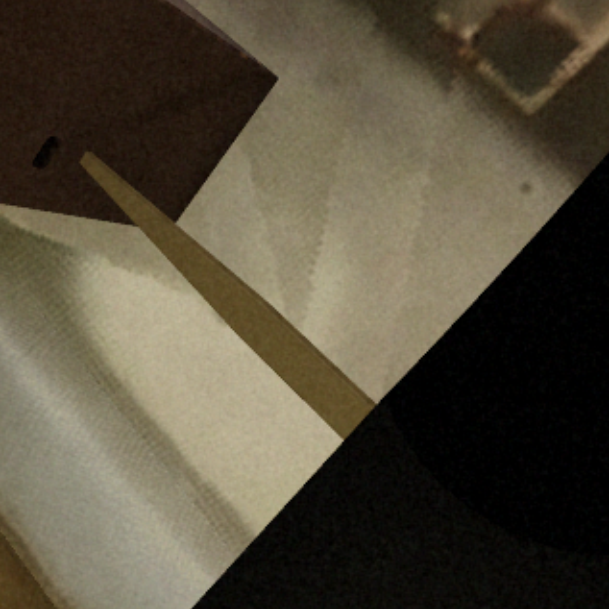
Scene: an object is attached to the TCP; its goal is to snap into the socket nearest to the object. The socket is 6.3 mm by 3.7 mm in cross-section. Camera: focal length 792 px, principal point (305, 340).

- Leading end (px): (85, 157)
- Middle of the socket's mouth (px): (46, 152)
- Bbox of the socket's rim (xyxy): [32, 136, 61, 168]
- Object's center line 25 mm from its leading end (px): (183, 251)
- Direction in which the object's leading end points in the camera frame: [-0.71, -0.67, 0.23]
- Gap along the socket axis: 4 mm
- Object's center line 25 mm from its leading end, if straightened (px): (183, 249)
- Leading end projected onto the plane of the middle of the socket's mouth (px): (70, 143)

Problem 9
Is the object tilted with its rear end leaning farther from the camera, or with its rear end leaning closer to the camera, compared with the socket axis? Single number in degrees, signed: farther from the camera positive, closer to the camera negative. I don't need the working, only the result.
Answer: +1

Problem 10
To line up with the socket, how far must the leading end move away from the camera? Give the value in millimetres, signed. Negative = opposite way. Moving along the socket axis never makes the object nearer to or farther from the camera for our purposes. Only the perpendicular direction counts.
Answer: -3

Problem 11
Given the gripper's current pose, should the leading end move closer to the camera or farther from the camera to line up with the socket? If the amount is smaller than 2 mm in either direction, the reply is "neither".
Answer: Closer
